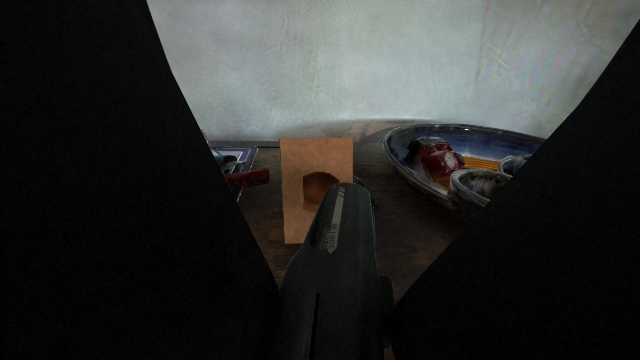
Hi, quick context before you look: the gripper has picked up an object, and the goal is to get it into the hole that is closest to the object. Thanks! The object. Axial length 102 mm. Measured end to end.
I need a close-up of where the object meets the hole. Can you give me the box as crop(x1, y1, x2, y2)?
crop(240, 60, 540, 360)
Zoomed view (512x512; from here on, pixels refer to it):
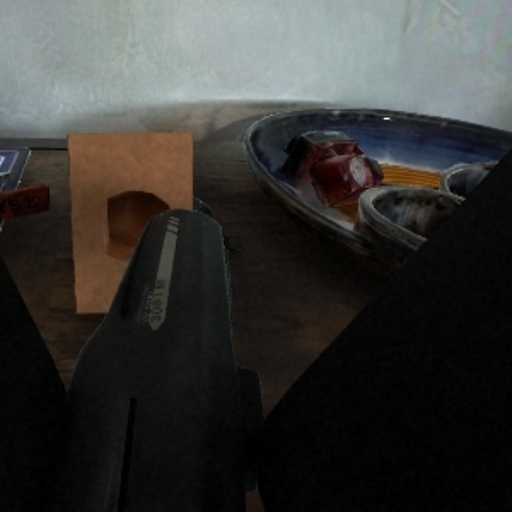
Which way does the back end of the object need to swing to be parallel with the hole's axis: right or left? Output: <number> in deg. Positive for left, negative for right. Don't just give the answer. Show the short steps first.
Leading end at (182, 240)
50 mm back along its center line: (169, 351)
If it were straight, that would be at (203, 296)
The difference has a component of 31.7 px left
At about 4.25 px/mm, that's 31.7 / 4.25 = 7.5 mm
Its back end leans asin(7.5 / 50) = 9° that way, so its leading end points right
=> -9
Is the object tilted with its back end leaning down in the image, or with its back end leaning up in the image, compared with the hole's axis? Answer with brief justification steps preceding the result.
Leading end at (182, 240)
50 mm back along its center line: (169, 351)
If it were straight, that would be at (203, 296)
The difference has a component of 60.4 px down in the image
At about 3.97 px/mm, that's 60.4 / 3.97 = 15.2 mm
Its back end leans asin(15.2 / 50) = 18° that way, so its leading end points up in the image
=> down
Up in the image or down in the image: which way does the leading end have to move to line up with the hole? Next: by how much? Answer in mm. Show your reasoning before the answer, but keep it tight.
Leading end at (182, 240), hole at (134, 227)
Gap along the axis ≈ 24.6 mm
Pushed straight in, it lands at (176, 225)
Its miss has a component of 2.0 px up in the image
Scale that way ≈ 2.36 px/mm
Offset = 2.0 / 2.36 = 0.8 mm
=> 0.8 mm down
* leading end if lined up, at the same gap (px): (133, 242)
